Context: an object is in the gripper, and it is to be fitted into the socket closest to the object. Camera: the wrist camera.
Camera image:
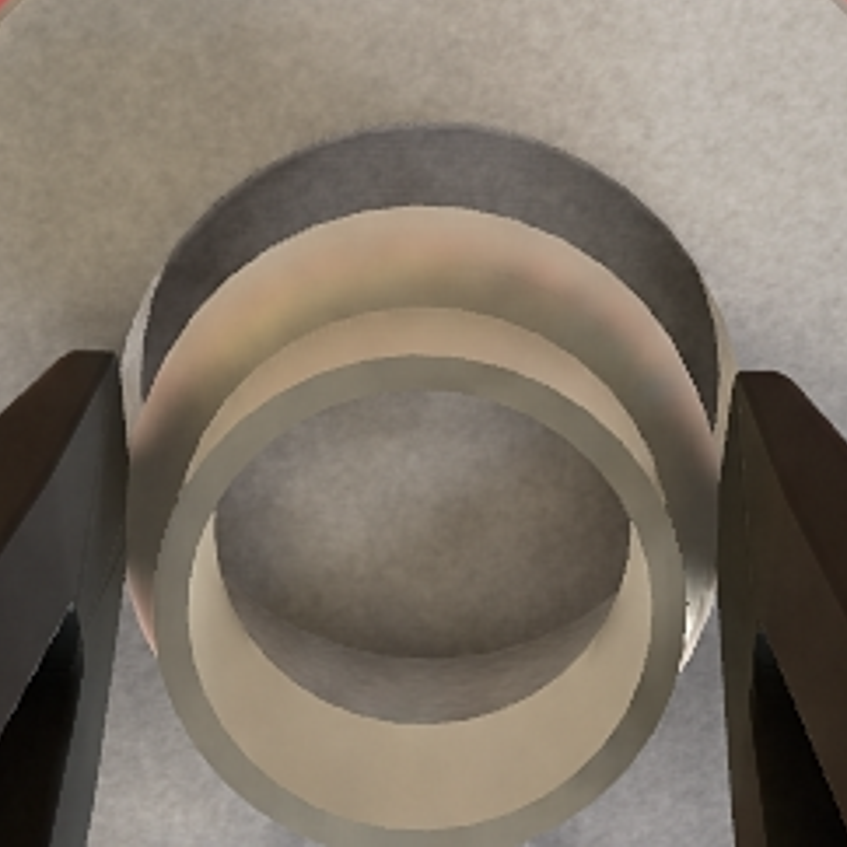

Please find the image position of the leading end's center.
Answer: x=424, y=487
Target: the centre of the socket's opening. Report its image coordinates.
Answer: x=429, y=431
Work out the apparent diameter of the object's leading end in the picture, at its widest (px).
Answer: 577 px
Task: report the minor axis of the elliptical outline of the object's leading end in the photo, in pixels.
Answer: 548 px
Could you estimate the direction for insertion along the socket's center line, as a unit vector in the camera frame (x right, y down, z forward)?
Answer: [-0.01, -0.11, 0.99]
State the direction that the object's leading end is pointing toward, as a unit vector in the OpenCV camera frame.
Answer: [-0.01, -0.13, 0.99]
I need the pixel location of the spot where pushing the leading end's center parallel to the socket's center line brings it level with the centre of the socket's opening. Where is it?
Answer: x=424, y=462
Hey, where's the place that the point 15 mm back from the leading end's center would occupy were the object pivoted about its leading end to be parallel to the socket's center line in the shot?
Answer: x=421, y=583
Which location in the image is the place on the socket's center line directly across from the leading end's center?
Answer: x=428, y=455
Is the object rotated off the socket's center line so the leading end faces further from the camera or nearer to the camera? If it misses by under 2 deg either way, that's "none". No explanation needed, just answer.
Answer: none
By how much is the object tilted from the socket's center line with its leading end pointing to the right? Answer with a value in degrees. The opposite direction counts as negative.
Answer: 0.0
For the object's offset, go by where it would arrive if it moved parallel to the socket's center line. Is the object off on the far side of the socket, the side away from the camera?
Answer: Yes
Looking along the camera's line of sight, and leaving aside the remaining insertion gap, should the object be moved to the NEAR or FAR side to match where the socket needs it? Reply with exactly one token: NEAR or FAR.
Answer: NEAR
